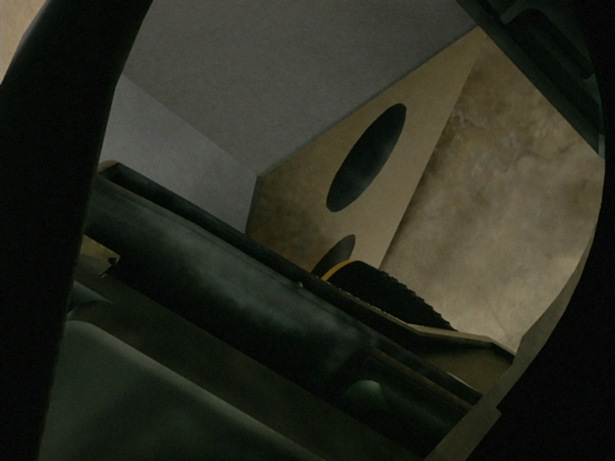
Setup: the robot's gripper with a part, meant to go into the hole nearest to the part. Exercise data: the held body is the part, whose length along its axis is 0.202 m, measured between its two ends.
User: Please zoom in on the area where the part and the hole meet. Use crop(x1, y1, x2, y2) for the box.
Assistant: crop(240, 200, 390, 350)
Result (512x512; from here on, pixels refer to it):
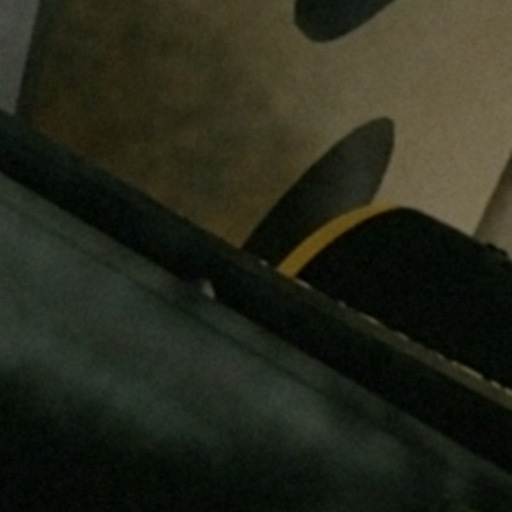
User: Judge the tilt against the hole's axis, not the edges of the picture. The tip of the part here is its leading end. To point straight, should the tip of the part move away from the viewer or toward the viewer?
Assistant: toward
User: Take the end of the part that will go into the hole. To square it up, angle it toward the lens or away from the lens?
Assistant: Toward the lens
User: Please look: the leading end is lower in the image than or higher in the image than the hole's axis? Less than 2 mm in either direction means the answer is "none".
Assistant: none
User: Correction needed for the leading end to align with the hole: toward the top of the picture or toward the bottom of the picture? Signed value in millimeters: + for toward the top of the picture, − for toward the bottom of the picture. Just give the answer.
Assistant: -0.3
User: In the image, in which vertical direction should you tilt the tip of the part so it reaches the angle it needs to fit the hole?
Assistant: Down
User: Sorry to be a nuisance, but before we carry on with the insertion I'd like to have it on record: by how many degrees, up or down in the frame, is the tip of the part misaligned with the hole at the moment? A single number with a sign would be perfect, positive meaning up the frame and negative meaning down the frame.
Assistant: +6°
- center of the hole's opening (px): [285, 264]
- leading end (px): [307, 277]
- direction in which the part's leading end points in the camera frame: [-0.64, -0.60, 0.48]
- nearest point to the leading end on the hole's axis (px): [304, 279]
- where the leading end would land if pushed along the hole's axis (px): [287, 262]
